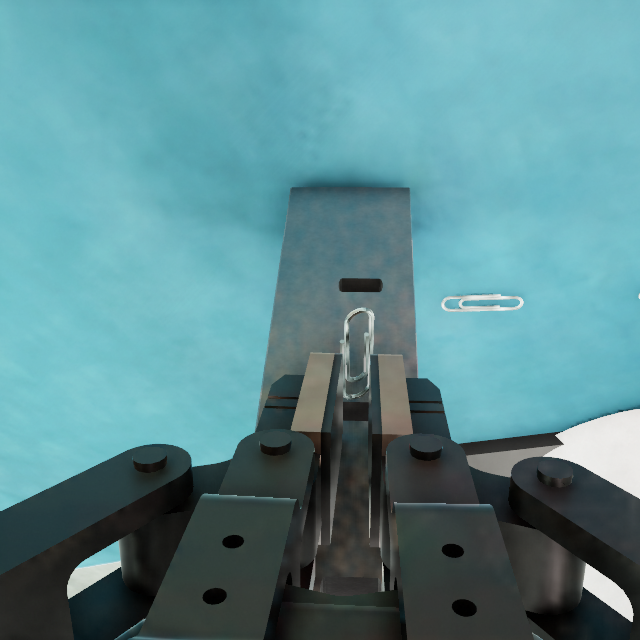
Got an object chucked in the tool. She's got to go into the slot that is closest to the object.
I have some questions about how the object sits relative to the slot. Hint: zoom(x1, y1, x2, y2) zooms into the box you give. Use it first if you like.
zoom(290, 310, 460, 480)
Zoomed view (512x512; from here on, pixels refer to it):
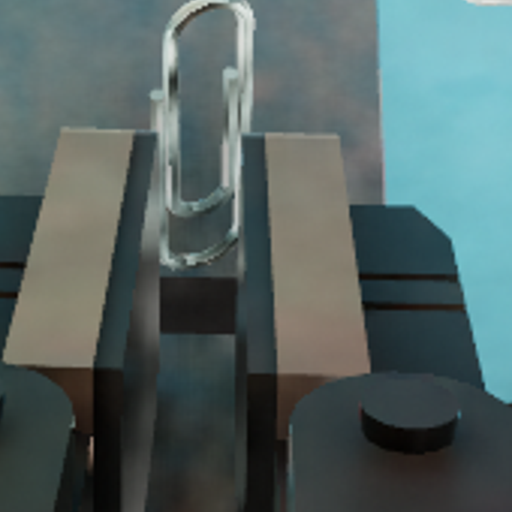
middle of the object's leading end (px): (201,264)
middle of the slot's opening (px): (201,305)
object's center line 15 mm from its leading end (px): (201,131)
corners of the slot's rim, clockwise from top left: (124,275), (279,278), (279,335), (121,332)
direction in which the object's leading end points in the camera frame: [0.03, 0.70, 0.72]
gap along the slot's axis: 2.2 mm
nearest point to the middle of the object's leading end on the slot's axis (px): (200,287)
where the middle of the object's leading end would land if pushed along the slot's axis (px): (201,282)
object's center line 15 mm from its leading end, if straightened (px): (199,130)
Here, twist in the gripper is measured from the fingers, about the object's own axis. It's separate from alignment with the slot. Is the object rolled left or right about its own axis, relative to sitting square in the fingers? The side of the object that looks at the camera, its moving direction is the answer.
right
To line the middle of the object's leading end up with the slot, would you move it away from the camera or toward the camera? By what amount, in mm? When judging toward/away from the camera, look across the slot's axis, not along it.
2.2 mm toward
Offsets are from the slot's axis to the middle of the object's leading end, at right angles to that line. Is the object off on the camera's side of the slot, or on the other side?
the other side
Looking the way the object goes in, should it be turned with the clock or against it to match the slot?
With it
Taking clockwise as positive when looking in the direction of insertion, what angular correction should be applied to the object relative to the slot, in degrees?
23°
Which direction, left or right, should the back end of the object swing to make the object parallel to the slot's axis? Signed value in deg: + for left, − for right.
0
